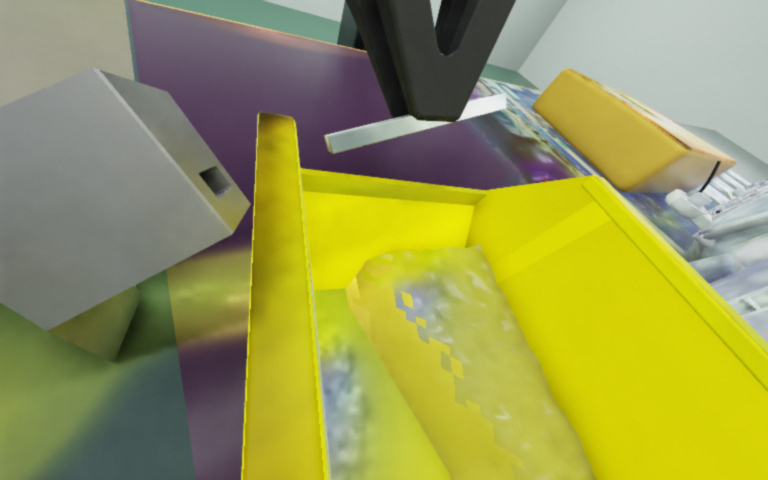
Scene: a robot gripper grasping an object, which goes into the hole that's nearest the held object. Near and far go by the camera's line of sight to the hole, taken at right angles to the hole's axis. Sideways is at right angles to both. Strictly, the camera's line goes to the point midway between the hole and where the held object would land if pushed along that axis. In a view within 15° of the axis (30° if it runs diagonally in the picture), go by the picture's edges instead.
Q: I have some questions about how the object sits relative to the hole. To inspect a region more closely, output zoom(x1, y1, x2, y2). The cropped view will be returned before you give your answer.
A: zoom(130, 0, 470, 340)
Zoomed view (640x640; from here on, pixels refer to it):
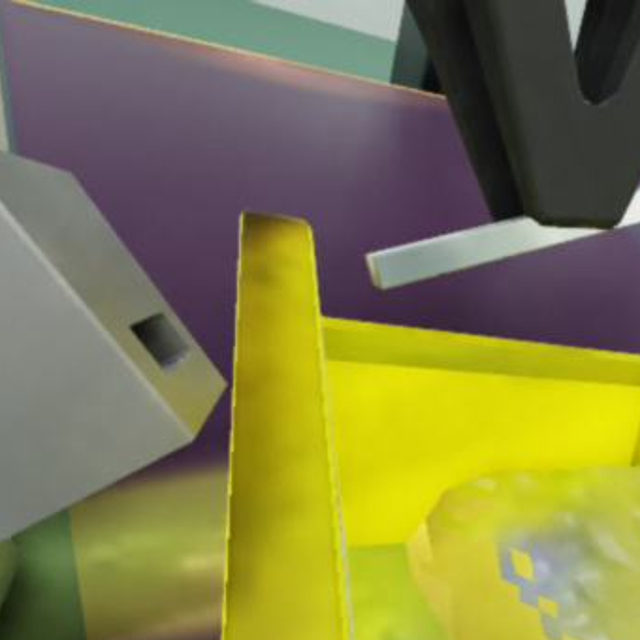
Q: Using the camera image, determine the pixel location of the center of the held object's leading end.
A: (373, 271)
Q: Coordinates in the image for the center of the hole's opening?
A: (164, 341)
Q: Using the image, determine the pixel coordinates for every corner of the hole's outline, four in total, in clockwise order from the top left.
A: (127, 326), (162, 311), (192, 352), (167, 375)
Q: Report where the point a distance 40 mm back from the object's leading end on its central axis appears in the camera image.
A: (605, 212)
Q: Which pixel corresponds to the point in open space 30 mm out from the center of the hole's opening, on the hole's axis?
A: (357, 245)
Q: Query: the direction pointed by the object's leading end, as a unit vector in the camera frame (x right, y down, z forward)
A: [-0.93, 0.32, -0.19]
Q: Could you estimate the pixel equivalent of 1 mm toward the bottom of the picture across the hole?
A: 8.2
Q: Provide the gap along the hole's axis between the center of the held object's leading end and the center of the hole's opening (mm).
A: 30 mm
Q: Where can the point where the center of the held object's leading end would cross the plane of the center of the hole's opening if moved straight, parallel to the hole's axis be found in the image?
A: (185, 365)
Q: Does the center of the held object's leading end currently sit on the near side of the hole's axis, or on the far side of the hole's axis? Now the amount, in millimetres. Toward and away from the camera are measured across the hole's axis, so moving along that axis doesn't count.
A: far side, 1 mm
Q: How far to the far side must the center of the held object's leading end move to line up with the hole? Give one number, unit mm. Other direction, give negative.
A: -1
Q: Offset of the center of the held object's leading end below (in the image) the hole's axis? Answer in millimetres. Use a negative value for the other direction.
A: 4
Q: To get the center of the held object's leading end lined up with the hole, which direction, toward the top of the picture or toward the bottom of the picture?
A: up
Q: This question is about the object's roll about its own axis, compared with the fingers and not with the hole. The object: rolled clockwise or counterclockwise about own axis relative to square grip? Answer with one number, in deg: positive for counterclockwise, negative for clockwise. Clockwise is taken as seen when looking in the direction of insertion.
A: 6
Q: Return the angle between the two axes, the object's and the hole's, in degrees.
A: 12°
